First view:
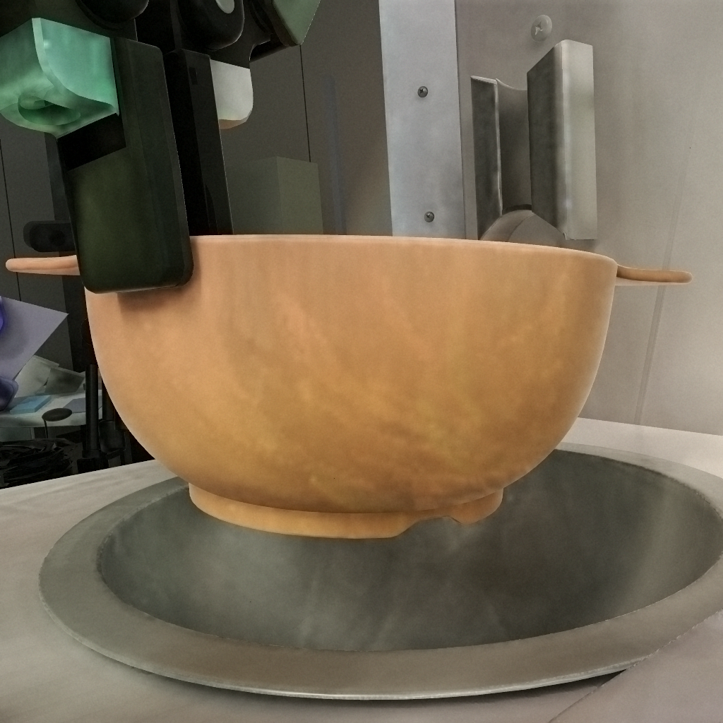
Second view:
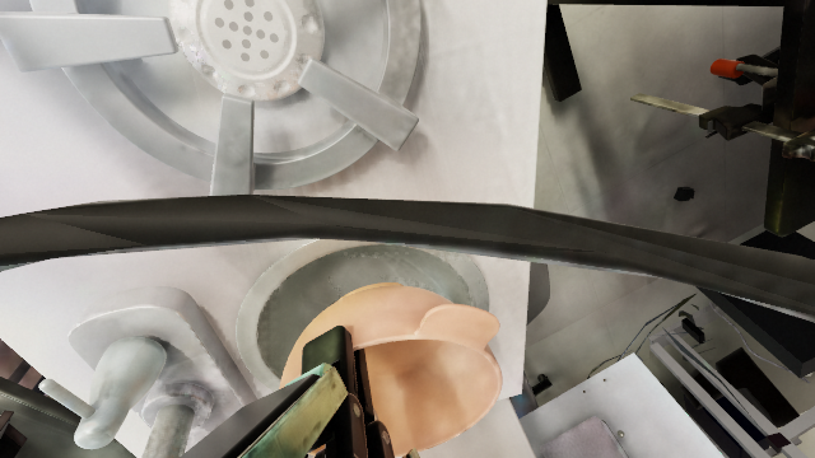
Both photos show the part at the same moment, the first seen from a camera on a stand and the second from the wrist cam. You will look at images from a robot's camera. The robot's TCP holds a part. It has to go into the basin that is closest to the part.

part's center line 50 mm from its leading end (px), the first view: (349, 287)
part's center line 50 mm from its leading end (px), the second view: (393, 397)
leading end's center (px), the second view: (381, 323)
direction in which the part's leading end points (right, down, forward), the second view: [-0.18, -0.60, 0.78]
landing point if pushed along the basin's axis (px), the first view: (348, 511)
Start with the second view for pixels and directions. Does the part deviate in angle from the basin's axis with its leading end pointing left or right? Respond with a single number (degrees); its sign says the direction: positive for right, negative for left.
1
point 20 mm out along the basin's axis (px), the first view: (400, 428)
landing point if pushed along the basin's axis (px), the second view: (380, 317)
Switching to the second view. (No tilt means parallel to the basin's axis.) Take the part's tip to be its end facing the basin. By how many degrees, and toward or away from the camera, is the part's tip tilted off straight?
4 degrees, toward the camera.
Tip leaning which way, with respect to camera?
Toward the camera.
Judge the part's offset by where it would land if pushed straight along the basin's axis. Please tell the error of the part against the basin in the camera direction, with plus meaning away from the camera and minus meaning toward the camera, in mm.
-11.8 mm
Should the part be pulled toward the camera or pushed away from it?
pushed
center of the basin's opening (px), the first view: (404, 507)
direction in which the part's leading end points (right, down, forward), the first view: [-0.02, 1.00, 0.07]
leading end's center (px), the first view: (346, 490)
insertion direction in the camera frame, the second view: [-0.20, -0.54, 0.82]
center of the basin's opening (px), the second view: (371, 332)
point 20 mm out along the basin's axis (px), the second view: (375, 356)
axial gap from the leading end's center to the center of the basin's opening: 0.52 cm
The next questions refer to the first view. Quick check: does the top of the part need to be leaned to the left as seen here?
Yes.
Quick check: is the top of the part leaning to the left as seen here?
No.
